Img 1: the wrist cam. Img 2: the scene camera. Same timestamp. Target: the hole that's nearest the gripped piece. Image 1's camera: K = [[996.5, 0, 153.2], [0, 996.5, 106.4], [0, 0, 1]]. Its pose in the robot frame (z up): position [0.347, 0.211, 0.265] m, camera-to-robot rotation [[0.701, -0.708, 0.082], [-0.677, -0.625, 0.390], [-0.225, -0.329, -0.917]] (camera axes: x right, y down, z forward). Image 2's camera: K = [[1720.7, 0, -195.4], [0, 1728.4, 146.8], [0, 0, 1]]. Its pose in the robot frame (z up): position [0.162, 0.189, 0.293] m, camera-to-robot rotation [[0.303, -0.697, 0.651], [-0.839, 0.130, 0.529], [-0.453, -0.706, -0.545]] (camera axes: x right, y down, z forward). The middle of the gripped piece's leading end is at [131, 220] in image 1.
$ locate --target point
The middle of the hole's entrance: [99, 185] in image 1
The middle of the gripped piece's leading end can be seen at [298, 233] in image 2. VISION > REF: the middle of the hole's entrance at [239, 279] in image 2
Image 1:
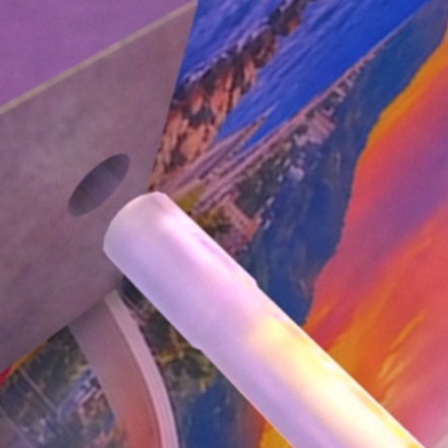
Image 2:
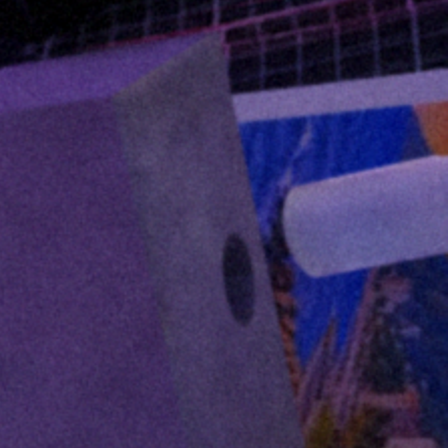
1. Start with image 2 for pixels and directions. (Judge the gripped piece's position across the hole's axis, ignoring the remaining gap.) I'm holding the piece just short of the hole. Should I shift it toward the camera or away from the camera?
I should shift it away from the camera.
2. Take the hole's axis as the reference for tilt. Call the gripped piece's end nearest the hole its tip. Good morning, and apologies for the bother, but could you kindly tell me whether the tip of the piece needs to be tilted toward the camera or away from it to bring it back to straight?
Toward
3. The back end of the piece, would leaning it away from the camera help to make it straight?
Yes
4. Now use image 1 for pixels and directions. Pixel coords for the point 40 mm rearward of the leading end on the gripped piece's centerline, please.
[306, 395]
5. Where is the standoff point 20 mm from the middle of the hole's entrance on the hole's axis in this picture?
[176, 262]
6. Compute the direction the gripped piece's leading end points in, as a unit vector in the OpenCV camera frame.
[-0.64, -0.57, 0.52]
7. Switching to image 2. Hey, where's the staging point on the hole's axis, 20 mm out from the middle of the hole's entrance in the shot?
[367, 267]
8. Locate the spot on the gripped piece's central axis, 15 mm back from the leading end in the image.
[395, 212]
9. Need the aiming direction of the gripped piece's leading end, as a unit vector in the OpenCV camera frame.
[-0.77, 0.23, 0.60]
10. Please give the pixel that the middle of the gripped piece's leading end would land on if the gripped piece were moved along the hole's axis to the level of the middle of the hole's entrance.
[220, 241]
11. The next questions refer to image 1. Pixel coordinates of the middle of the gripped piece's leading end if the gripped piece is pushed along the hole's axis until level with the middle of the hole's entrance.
[83, 172]
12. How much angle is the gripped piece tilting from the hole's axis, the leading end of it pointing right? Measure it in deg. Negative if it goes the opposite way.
-0.1
